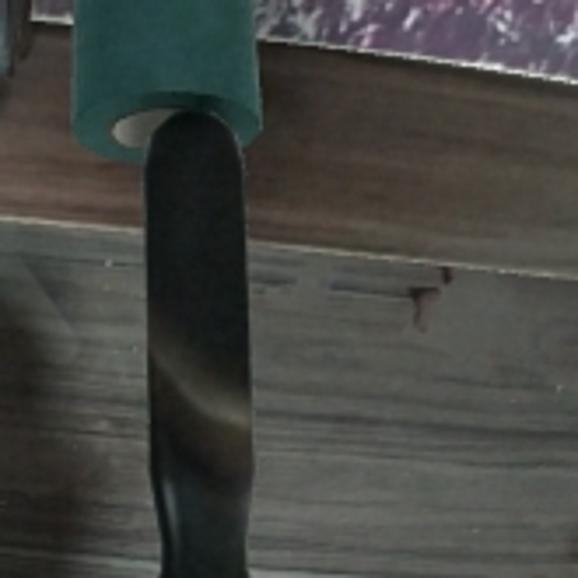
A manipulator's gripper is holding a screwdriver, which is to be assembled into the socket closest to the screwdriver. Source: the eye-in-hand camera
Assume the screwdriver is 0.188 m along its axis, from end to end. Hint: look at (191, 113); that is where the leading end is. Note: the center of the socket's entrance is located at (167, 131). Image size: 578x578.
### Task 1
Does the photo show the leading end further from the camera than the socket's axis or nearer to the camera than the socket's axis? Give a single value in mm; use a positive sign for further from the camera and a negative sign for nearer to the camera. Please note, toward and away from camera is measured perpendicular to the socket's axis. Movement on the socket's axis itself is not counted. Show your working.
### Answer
Leading end at (191, 113), socket at (167, 131)
Gap along the axis ≈ 0.1 mm
Pushed straight in, it lands at (191, 113)
Its miss has a component of 17.4 px nearer to the camera
Scale that way ≈ 2.1 px/mm
Offset = 17.4 / 2.1 = 8.3 mm
So: -8.3

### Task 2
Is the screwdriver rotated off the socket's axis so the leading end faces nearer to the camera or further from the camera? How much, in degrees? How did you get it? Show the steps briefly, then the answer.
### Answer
If it were straight, the screwdriver would be seen about 66° from end-on
It's seen about 68° from end-on
Its back end leans 68 - 66 = 2° further from the camera, so its leading end points nearer to the camera
So: nearer, 2°
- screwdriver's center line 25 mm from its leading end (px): (196, 246)
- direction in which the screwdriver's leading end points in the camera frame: [-0.02, -0.98, 0.20]
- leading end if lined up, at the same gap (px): (167, 131)
